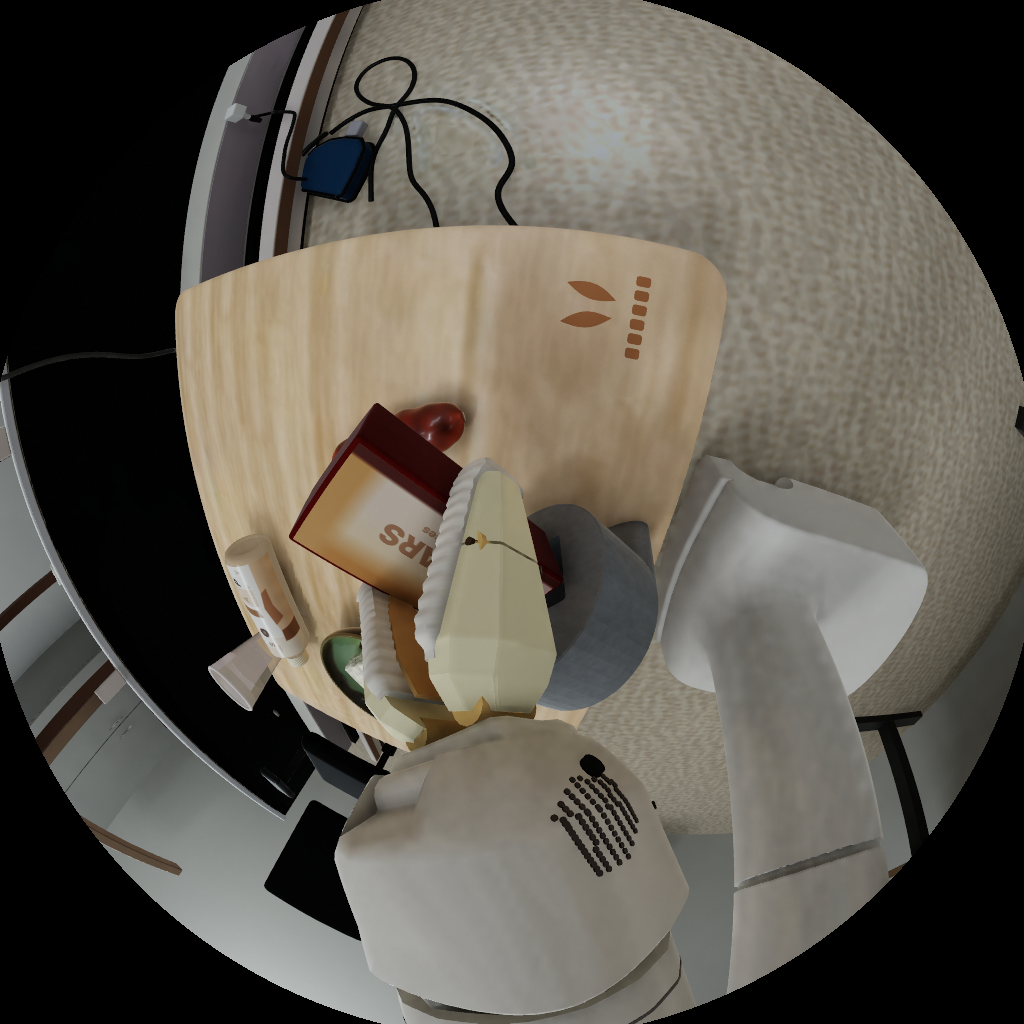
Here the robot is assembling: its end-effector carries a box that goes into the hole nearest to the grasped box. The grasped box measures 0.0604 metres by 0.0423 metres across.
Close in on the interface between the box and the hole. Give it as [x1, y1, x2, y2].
[270, 380, 640, 750]
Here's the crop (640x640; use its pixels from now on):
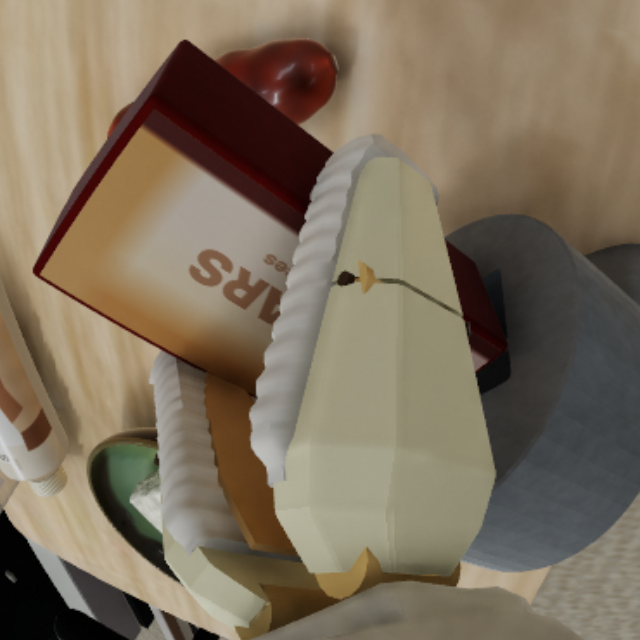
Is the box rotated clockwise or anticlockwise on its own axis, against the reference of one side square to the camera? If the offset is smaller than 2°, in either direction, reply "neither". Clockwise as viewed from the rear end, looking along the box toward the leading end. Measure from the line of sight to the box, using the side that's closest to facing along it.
Clockwise
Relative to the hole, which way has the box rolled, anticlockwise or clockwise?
Anticlockwise
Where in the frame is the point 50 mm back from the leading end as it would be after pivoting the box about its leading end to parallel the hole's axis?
[301, 283]
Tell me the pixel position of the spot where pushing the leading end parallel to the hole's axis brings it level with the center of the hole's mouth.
[432, 362]
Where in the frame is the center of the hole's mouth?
[432, 362]
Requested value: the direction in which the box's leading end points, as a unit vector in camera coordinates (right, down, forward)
[0.69, 0.53, 0.50]
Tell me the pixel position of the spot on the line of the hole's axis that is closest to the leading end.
[425, 358]
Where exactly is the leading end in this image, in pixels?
[424, 358]
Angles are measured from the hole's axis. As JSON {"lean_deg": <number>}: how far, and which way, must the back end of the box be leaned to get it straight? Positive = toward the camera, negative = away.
{"lean_deg": -4}
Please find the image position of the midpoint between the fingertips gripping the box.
[282, 268]
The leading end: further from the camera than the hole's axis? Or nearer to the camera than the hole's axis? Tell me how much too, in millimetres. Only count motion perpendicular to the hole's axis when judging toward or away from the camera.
0 mm
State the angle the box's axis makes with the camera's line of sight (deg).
53°
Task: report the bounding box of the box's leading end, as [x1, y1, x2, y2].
[356, 262, 512, 455]
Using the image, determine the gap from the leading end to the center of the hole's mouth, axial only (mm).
3 mm
